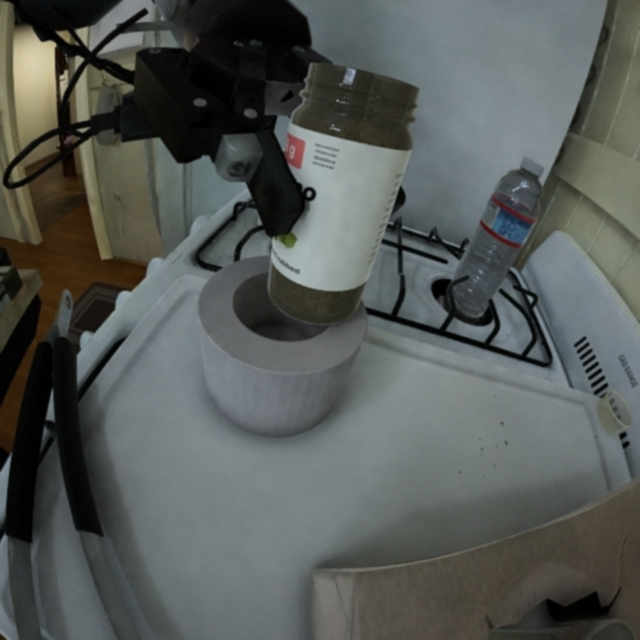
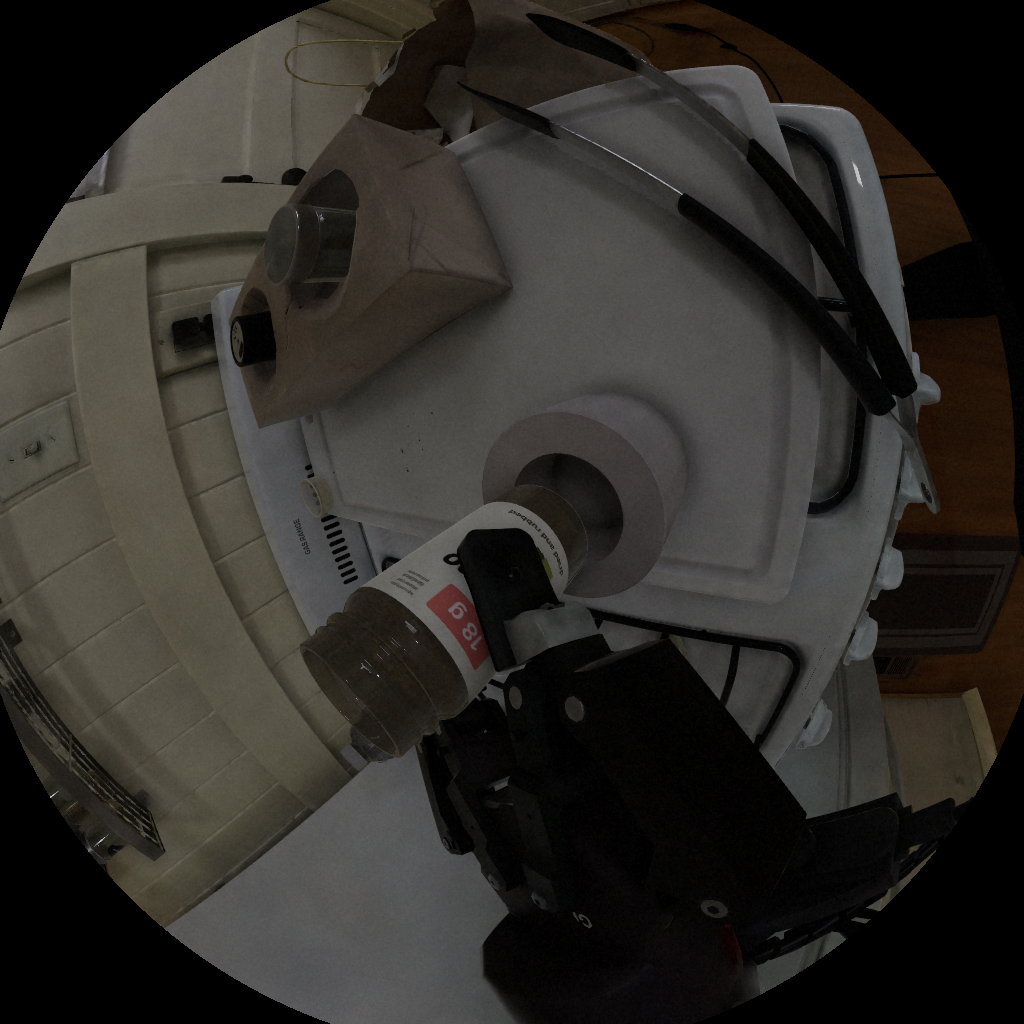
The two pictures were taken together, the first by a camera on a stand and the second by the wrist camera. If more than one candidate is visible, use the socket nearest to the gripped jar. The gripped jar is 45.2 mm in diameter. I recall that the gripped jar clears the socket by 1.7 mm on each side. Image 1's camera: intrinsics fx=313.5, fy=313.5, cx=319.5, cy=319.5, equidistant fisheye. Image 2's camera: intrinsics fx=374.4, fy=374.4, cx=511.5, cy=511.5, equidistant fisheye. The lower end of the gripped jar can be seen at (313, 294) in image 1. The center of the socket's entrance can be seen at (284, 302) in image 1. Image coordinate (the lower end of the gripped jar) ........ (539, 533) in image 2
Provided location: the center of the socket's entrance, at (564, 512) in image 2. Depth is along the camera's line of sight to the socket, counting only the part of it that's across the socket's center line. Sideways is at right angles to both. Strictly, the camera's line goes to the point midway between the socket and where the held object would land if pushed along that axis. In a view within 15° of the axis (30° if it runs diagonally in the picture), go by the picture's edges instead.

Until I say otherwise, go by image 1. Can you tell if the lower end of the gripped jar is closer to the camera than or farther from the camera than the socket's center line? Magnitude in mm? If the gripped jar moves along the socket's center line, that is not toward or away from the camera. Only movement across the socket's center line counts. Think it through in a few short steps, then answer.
Image 1: leading end at (313, 294), socket at (284, 302)
Image 2: leading end at (539, 533), socket at (564, 512)
Let g be the gap along the axis, d the offset away from image 1's camera, and s the offset to the right in image 1
s ≈ 12.8 mm
In image 1 it looks 6.2 mm out along the axis: 0.75 g + 0.66 d - 0.04 s = 6.2
In image 2 it looks -0.6 mm across the axis (down is positive): 0.81 d - 0.58 s = -0.6
Solving: g = 1.5 mm, d = 8.4 mm
So: farther, 8.4 mm

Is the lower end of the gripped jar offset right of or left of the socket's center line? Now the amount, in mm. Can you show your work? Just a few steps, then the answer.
Leading end at (313, 294), socket at (284, 302)
Gap along the axis ≈ 1.5 mm
Pushed straight in, it lands at (312, 296)
Its miss has a component of 26.7 px right
Scale that way ≈ 2.09 px/mm
Offset = 26.7 / 2.09 = 12.8 mm
So: right, 12.8 mm

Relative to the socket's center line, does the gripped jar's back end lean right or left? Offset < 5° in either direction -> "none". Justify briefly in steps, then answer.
Leading end at (313, 294)
50 mm back along its center line: (335, 198)
If it were straight, that would be at (336, 199)
The difference has a component of 0.7 px left
At about 2.51 px/mm, that's 0.7 / 2.51 = 0.3 mm
Its back end leans asin(0.3 / 50) = 0° that way
So: none
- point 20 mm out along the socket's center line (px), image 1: (290, 267)
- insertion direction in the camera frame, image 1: [-0.19, 0.71, 0.68]
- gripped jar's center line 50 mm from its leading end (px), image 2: (465, 600)
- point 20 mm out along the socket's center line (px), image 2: (540, 535)
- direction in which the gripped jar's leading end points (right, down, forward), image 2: [0.53, -0.40, 0.75]
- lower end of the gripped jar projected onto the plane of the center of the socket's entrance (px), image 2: (541, 531)
